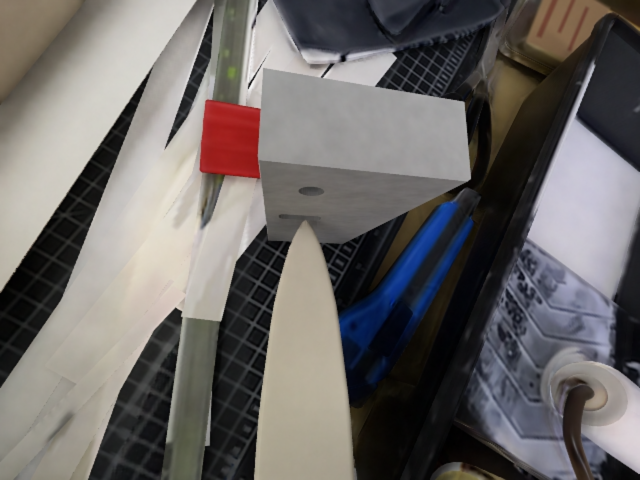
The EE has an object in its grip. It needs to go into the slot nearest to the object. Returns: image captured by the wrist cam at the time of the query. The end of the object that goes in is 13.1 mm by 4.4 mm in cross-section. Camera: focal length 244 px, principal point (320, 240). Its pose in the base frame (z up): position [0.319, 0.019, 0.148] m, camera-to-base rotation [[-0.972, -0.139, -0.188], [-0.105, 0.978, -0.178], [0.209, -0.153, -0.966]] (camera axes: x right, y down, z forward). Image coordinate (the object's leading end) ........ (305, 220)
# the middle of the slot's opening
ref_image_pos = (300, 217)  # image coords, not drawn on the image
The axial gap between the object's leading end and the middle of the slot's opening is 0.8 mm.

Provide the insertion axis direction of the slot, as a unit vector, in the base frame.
[0.09, -1.00, 0.00]
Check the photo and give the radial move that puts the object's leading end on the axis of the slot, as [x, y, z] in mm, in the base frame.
[2.2, 0.2, 1.2]
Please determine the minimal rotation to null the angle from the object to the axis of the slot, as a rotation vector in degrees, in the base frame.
[-13, -1, 1]
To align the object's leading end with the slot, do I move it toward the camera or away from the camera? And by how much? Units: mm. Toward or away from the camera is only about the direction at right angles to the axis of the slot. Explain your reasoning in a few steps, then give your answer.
Leading end at (305, 220), slot at (300, 217)
Gap along the axis ≈ 0.8 mm
Pushed straight in, it lands at (305, 218)
Its miss has a component of 1.0 px away from the camera
Scale that way ≈ 0.67 px/mm
Offset = 1.0 / 0.67 = 1.5 mm
So: toward, 1.5 mm
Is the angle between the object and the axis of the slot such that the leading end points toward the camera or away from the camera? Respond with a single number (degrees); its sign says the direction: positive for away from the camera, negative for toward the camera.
13
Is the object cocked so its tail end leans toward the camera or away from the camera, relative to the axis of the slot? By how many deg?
toward, 13 deg
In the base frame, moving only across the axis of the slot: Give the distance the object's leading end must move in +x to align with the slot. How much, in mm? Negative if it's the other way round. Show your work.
Move right ≈ -2.1 mm, along [-0.99, -0.09, 0.13]
Move away from the camera ≈ -1.5 mm, along [-0.13, -0.01, -0.99]
x: -2.1 × -0.99 + -1.5 × -0.13 = 2.3 mm
So: 2.3
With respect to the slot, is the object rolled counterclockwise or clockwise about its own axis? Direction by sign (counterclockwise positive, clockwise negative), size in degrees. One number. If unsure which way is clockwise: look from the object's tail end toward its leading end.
8
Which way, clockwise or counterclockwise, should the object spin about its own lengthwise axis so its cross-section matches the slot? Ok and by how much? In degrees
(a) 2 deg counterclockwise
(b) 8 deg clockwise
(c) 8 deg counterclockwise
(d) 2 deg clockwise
b
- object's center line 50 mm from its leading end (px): (304, 374)
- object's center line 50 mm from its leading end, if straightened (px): (301, 365)
